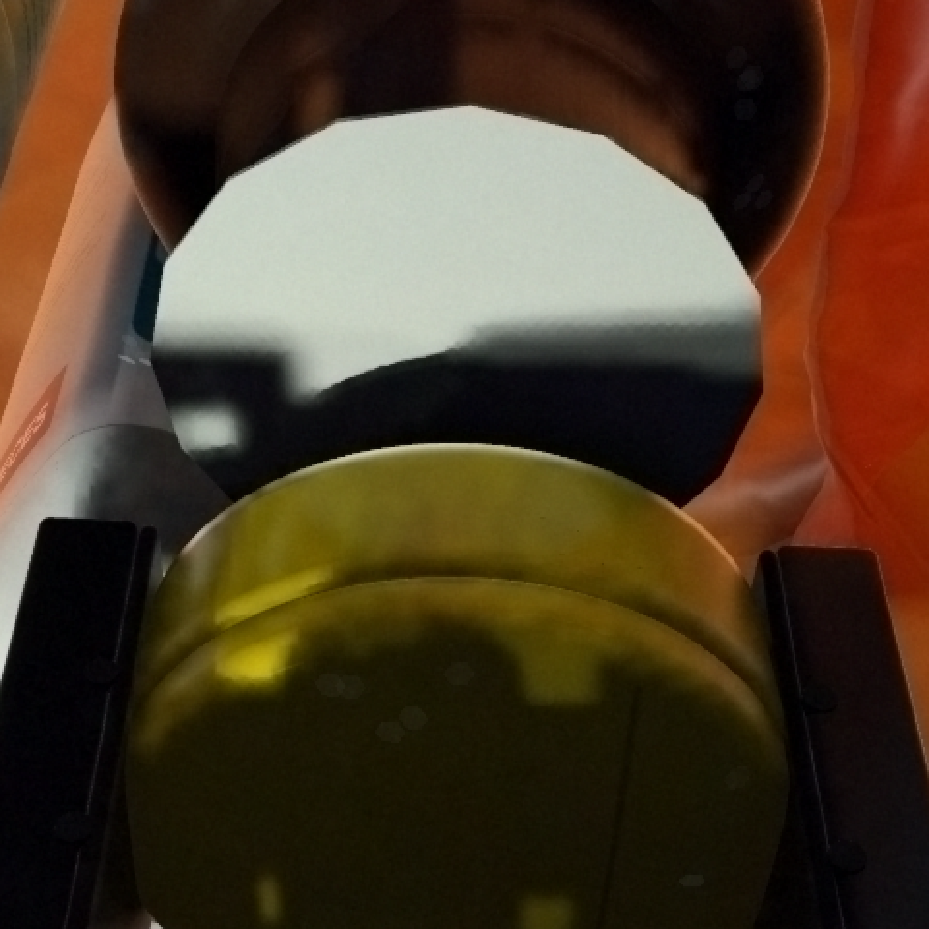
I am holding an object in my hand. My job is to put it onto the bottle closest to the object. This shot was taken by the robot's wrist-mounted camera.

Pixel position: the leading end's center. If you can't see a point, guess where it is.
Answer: (452, 679)
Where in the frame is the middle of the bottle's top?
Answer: (454, 376)
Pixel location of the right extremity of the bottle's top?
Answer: (763, 389)
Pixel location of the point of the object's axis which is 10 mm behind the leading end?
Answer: (451, 803)
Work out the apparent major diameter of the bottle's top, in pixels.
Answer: 611 px
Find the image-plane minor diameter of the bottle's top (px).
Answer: 470 px
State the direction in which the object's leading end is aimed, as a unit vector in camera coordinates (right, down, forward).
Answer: [0.03, -0.71, 0.71]
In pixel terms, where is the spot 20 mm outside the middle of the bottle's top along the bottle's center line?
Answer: (442, 625)
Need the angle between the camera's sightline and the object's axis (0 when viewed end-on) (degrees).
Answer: 48°
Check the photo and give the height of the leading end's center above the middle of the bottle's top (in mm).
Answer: 9.0 mm
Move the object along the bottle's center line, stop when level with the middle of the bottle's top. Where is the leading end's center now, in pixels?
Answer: (457, 577)
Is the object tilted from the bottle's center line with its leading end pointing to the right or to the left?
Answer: left
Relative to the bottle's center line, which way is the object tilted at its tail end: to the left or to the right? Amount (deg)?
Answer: right, 2°
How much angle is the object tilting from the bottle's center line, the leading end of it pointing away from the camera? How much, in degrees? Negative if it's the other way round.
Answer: +2
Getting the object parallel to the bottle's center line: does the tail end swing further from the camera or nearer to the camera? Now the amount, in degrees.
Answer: further, 2°
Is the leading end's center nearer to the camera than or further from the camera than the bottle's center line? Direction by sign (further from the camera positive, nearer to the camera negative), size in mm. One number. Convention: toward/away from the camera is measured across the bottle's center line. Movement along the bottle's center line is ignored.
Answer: +17.7
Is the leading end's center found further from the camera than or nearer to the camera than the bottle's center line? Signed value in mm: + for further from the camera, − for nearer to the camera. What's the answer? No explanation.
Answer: +17.7
